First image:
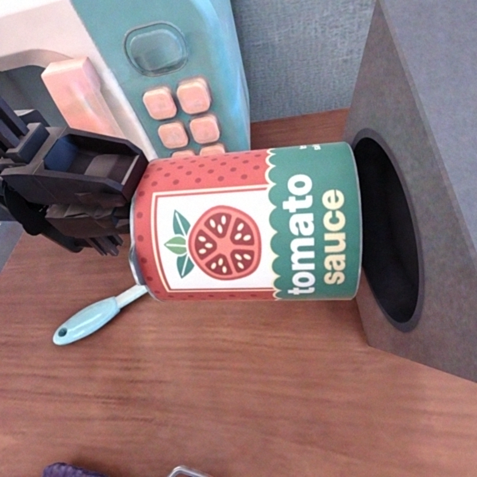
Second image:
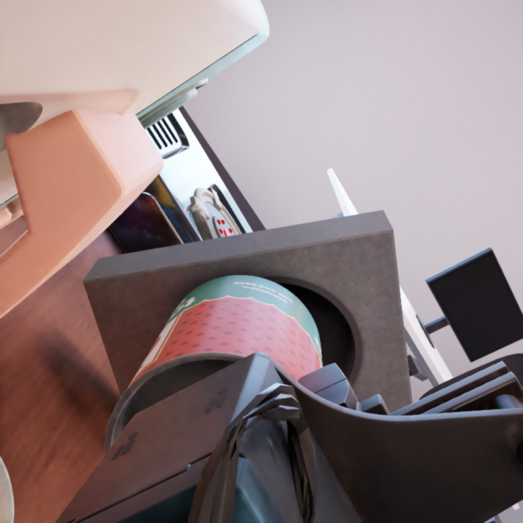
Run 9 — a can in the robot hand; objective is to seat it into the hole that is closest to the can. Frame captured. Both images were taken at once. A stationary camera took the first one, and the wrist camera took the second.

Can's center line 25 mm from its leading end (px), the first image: (287, 224)
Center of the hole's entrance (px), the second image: (275, 354)
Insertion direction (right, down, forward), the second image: [0.02, -0.39, 0.92]

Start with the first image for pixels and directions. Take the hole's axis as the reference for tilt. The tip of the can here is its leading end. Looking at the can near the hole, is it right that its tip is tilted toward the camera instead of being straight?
Yes
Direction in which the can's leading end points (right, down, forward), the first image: [0.98, -0.04, -0.18]
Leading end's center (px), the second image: (242, 349)

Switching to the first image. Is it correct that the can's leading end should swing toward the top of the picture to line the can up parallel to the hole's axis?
Yes

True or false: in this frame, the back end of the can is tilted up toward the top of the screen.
True
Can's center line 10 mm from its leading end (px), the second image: (240, 359)
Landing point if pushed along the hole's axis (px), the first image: (363, 218)
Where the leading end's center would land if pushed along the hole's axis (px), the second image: (243, 341)

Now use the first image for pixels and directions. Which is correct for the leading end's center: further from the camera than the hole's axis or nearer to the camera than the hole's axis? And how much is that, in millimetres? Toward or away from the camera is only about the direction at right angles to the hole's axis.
Further, 14.4 mm
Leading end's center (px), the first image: (346, 221)
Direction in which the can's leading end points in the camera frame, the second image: [0.06, -0.25, 0.97]

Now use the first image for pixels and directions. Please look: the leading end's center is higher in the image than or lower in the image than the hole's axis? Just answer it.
Higher

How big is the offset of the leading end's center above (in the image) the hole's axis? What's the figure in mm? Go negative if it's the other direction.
5.6
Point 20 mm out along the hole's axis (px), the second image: (275, 381)
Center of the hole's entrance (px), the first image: (376, 230)
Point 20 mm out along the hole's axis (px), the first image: (322, 240)

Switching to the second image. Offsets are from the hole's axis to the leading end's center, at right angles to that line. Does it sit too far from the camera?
No.

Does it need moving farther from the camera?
Yes.
